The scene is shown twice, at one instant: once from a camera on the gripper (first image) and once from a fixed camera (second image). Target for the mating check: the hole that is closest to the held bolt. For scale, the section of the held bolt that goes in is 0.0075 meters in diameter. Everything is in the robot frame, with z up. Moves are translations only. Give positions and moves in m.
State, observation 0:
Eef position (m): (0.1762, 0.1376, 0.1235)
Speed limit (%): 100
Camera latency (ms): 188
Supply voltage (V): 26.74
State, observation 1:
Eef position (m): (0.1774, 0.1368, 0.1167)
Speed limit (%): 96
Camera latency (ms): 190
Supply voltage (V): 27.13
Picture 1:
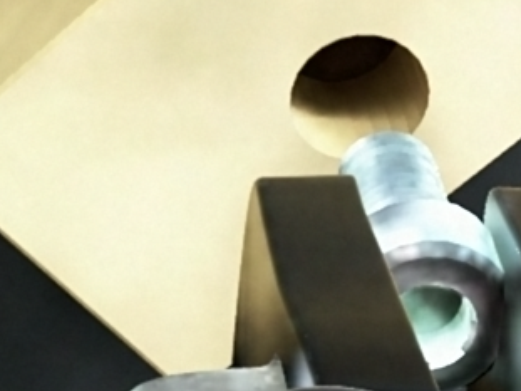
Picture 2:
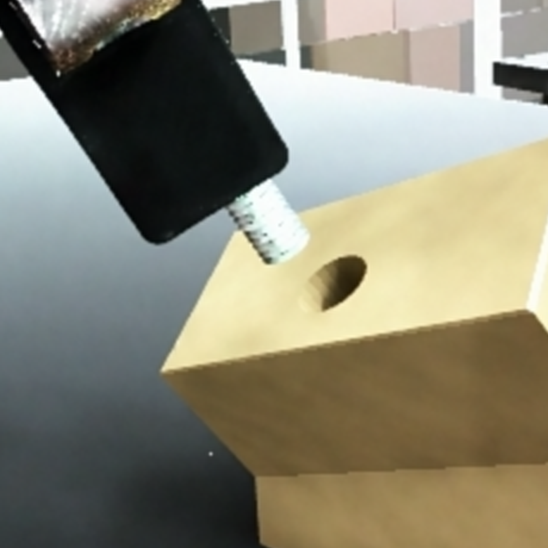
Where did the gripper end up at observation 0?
(0.1762, 0.1376, 0.1235)
